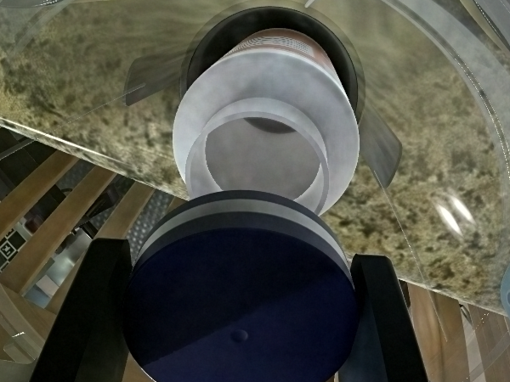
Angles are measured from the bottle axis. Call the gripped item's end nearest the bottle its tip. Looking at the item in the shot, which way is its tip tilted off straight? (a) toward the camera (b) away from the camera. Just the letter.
b

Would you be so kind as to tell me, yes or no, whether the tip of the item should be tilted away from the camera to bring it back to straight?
No

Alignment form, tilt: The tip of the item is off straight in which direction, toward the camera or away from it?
The tip is off straight by 7° away from the camera.

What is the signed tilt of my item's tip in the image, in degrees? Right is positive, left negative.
-6°

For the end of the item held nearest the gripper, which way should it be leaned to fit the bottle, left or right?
left

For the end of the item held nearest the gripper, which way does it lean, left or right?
right

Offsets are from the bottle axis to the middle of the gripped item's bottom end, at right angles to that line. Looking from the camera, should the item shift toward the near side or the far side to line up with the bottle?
Near side

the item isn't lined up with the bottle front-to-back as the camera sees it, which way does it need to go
forward, toward the camera

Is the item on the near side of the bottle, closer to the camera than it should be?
No
